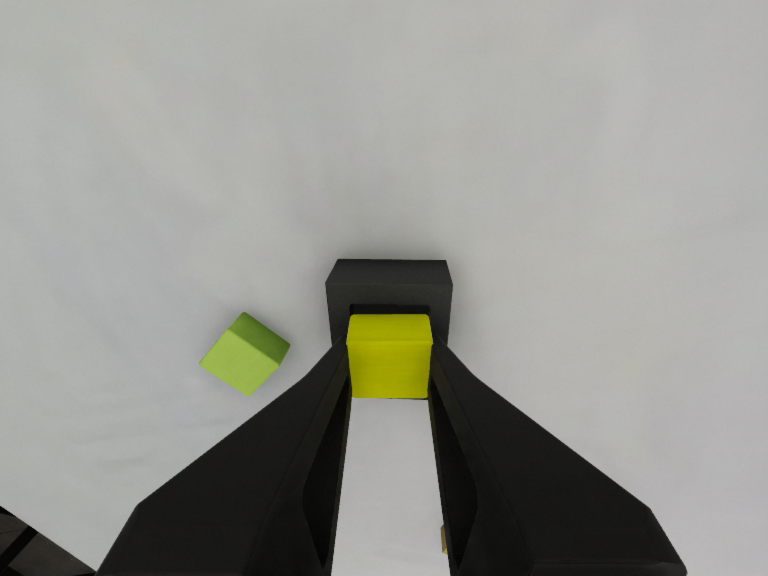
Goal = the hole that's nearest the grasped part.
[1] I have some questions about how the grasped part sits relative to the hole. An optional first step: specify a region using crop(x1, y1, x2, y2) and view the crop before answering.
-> crop(290, 260, 450, 420)
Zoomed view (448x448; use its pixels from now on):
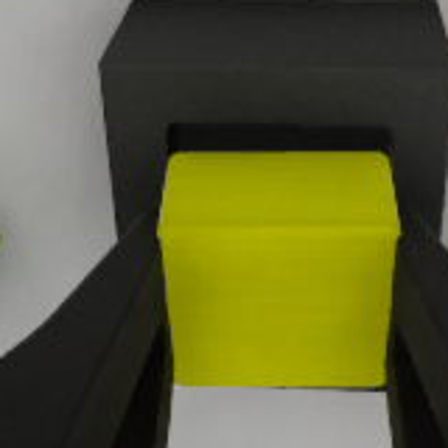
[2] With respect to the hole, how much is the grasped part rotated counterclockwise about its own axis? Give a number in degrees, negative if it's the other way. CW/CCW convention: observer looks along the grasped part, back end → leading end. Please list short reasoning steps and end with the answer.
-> Across its leading end, its midline runs from (175, 230) to (382, 230)
Matched to the hole, that would run from (175, 231) to (382, 229)
So it's rolled about 0°
So: 0
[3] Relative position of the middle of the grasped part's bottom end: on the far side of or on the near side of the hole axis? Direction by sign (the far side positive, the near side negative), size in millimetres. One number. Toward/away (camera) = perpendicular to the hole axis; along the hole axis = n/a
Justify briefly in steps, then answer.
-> Leading end at (278, 230), hole at (280, 219)
Gap along the axis ≈ 2.5 mm
Pushed straight in, it lands at (279, 219)
Its miss has a component of 0.2 px to the near side
Scale that way ≈ 5.95 px/mm
Offset = 0.2 / 5.95 = 0.0 mm
So: 0.0
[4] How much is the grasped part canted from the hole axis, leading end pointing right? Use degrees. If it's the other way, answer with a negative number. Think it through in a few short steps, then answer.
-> Leading end at (278, 230)
10 mm back along its center line: (279, 286)
If it were straight, that would be at (274, 278)
The difference has a component of 5.2 px right
At about 7.95 px/mm, that's 5.2 / 7.95 = 0.7 mm
Its back end leans asin(0.7 / 10) = 4° that way, so its leading end points left
So: -4
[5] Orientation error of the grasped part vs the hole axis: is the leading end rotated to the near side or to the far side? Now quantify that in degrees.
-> 7° to the near side
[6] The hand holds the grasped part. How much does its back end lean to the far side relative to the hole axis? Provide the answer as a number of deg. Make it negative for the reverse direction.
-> 7
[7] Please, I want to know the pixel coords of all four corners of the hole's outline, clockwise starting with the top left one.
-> (165, 121), (395, 126), (384, 309), (178, 301)
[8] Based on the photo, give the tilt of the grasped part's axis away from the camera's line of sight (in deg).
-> 44
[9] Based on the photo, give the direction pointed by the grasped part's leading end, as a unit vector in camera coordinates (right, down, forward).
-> [0.01, -0.56, 0.83]
